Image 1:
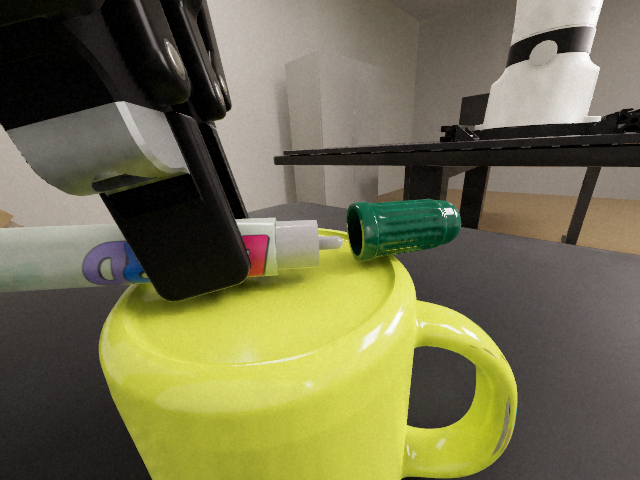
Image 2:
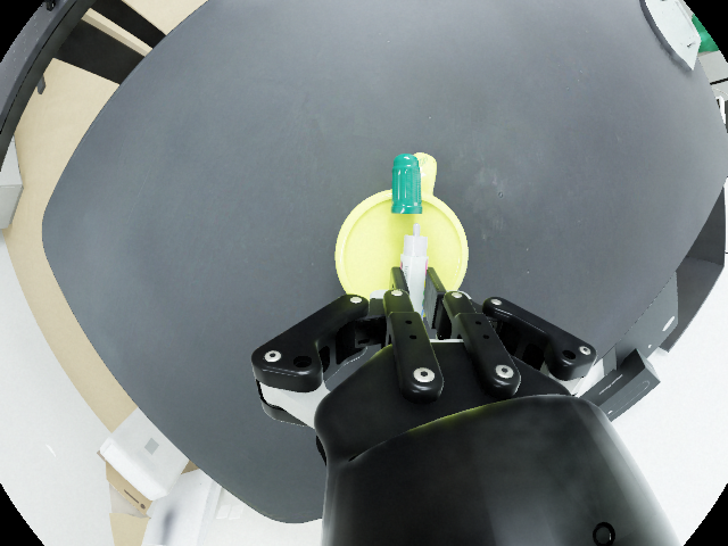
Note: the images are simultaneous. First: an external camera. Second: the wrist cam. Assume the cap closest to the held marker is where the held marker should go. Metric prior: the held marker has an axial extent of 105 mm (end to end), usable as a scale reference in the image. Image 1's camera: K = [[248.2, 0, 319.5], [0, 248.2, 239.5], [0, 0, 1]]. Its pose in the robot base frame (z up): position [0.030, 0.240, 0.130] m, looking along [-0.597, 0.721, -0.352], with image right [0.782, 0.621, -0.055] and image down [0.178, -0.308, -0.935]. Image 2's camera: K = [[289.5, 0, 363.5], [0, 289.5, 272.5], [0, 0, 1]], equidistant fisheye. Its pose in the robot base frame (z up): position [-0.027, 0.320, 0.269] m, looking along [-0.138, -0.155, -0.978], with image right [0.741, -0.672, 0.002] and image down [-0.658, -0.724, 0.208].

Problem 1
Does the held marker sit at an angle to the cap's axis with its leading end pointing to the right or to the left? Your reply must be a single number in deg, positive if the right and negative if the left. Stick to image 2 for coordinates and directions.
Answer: 3
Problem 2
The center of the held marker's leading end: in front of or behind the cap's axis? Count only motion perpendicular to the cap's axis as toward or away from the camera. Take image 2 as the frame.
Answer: behind
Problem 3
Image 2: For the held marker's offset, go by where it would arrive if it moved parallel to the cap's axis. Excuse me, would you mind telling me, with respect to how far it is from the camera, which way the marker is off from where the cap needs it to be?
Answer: Too far from the camera
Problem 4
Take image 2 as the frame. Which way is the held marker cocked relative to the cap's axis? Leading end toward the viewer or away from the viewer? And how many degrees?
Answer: away, 3 degrees
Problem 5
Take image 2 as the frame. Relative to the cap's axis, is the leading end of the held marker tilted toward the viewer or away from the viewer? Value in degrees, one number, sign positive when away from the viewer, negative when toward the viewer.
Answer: 3
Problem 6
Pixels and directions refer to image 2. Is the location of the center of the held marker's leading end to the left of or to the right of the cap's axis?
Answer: right
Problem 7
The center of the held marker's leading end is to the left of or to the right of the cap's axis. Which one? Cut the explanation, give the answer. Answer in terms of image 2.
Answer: right
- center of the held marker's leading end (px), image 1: (342, 242)
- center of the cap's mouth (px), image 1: (354, 232)
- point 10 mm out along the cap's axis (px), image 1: (323, 235)
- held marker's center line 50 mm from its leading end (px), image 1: (159, 251)
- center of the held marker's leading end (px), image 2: (416, 223)
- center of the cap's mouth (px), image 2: (406, 213)
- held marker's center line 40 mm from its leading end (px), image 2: (412, 291)
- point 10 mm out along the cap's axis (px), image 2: (406, 231)
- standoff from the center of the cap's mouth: 0.54 cm
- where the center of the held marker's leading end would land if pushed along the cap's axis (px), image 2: (416, 213)
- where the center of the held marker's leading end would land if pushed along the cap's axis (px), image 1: (360, 240)
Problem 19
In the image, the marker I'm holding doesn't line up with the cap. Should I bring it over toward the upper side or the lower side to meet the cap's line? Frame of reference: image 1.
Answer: upper
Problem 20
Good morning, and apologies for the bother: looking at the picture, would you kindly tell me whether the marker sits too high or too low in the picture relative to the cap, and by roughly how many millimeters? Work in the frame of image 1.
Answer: Too low, by 2.6 mm
